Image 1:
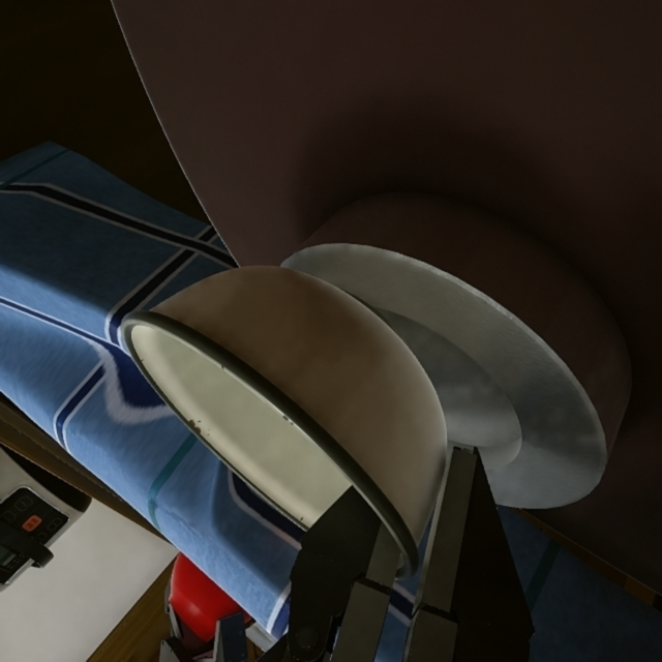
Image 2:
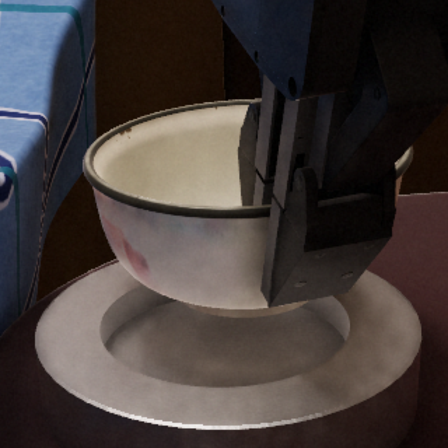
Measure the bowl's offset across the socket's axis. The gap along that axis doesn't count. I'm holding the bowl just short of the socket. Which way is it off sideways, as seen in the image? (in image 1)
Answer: Left.
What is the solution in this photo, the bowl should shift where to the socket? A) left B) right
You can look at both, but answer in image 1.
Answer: B
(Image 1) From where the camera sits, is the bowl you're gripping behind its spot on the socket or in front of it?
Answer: In front
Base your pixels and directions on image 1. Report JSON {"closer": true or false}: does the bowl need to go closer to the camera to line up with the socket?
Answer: {"closer": false}
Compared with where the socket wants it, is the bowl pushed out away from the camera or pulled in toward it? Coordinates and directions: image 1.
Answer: Pulled in
